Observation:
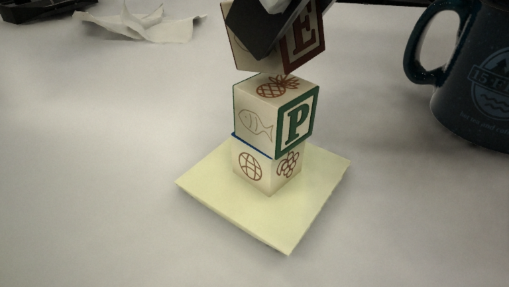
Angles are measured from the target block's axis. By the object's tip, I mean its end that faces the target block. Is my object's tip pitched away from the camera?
No.

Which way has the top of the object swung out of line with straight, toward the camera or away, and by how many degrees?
Away from the camera, 5°

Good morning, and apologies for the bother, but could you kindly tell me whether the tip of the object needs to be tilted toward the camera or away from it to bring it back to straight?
Away

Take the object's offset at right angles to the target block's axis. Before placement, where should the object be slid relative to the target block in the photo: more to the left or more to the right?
It should be slid more to the left.

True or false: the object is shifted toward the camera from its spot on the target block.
False

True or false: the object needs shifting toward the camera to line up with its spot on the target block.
True

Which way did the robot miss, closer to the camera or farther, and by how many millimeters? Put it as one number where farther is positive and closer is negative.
+3 mm

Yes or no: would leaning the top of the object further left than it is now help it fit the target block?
no

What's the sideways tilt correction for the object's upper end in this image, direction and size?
Right, 13°

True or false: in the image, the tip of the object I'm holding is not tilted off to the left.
True
